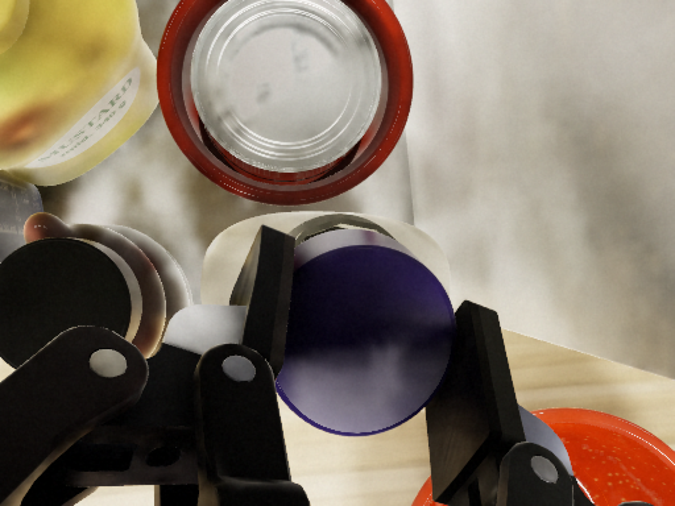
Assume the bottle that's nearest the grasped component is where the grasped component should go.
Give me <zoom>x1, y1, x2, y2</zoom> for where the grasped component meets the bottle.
<zoom>130, 130, 470, 470</zoom>
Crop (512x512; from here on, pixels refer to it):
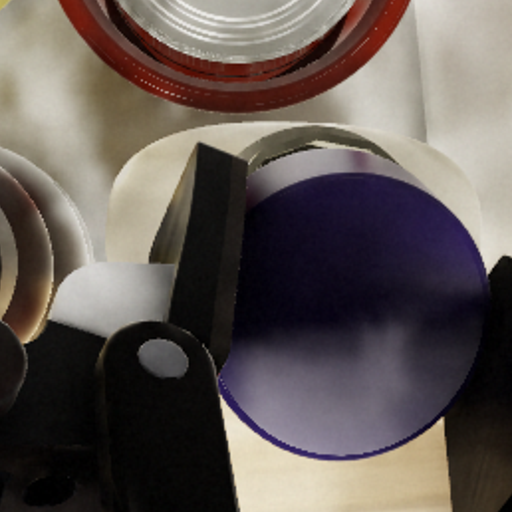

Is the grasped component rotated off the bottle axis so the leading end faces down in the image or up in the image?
Up

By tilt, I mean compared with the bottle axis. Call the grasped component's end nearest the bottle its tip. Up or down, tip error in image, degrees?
Up 12°

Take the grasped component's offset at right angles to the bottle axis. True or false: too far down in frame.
True

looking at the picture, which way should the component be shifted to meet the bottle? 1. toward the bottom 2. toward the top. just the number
2

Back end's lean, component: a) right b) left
a
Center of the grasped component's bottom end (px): (327,284)
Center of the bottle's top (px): (325,245)
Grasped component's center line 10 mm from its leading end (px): (339,304)
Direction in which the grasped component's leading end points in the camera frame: [-0.15, -0.20, 0.97]
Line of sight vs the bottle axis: 7°

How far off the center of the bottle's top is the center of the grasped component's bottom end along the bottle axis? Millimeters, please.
Can't tell exactly from nearly end-on: roughly 5 to 23 mm. A look from the side would help.
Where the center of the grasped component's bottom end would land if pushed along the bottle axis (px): (320,279)
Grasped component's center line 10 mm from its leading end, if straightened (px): (336,290)
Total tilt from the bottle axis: 12°
